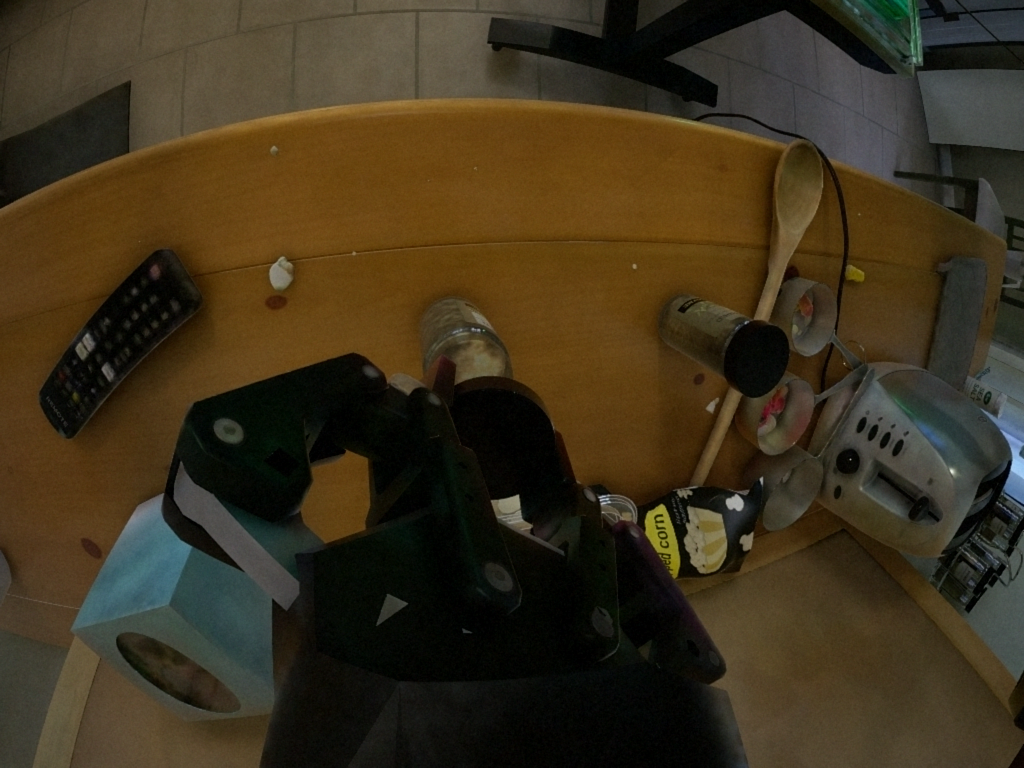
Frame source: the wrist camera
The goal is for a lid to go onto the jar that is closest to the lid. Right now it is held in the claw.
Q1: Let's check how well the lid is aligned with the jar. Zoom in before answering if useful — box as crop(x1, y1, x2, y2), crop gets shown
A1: crop(350, 270, 610, 530)
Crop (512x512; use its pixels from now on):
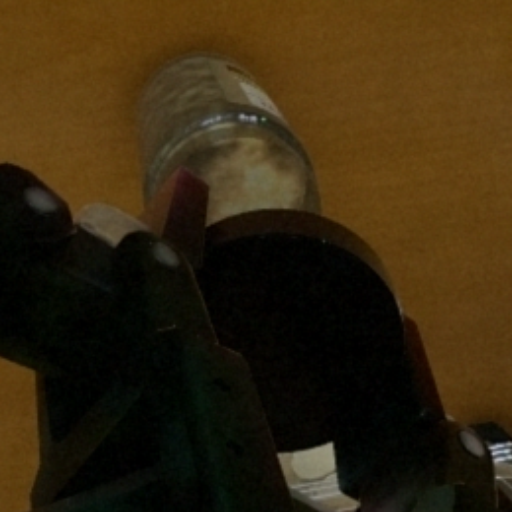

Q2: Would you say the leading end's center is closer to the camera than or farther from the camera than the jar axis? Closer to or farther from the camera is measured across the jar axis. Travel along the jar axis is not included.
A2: farther

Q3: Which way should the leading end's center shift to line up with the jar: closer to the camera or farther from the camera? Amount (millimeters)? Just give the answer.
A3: closer, 5 mm
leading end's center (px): (275, 321)
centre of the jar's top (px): (239, 218)
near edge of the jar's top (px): (211, 142)
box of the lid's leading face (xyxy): [152, 207, 398, 421]
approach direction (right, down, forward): [-0.22, -0.38, 0.90]
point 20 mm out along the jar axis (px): (254, 258)
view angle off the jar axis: 24°
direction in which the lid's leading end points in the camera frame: [-0.06, -0.40, 0.92]
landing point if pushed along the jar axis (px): (244, 238)
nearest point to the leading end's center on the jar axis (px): (269, 298)
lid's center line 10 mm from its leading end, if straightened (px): (286, 350)
